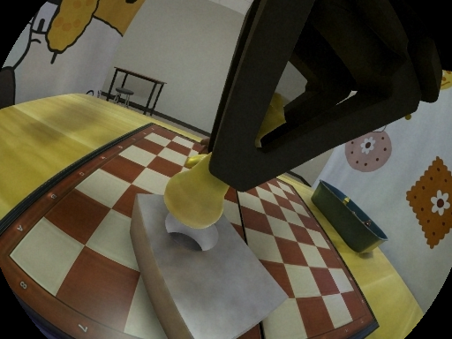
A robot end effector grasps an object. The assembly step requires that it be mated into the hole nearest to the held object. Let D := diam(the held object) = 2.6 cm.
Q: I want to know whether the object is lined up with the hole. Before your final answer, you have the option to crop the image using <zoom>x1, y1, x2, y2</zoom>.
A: <zoom>120, 0, 400, 280</zoom>
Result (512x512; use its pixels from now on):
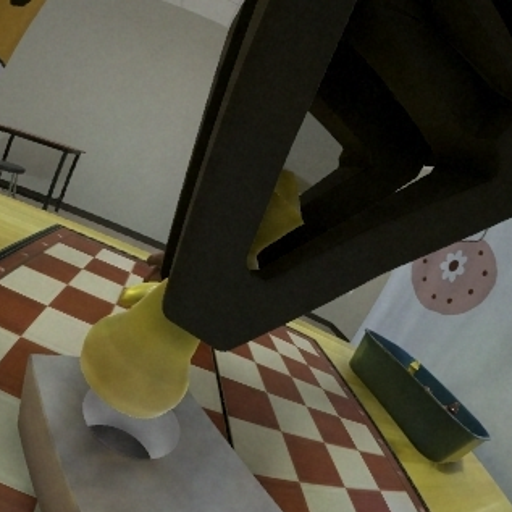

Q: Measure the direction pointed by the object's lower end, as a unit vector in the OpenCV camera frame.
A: [-0.61, 0.74, 0.29]

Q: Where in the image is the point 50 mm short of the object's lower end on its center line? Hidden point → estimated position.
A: (269, 199)

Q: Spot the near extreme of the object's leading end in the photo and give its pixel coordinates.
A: (109, 407)

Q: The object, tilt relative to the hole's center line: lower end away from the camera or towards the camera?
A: towards

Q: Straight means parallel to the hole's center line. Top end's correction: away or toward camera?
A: toward

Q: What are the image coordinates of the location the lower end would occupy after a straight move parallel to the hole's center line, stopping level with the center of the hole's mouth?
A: (111, 409)

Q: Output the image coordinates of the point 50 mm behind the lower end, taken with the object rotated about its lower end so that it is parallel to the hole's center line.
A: (226, 170)

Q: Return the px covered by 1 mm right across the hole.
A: 3.9

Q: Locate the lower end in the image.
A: (125, 377)

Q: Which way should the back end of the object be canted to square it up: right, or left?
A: It should be canted left.

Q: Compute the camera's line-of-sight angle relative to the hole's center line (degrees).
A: 47°

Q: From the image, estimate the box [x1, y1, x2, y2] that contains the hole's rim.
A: [82, 380, 179, 459]

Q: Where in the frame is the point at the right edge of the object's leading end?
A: (167, 406)

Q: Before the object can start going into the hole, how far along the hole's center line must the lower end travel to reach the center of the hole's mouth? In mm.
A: 11.5 mm

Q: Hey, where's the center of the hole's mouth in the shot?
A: (133, 416)
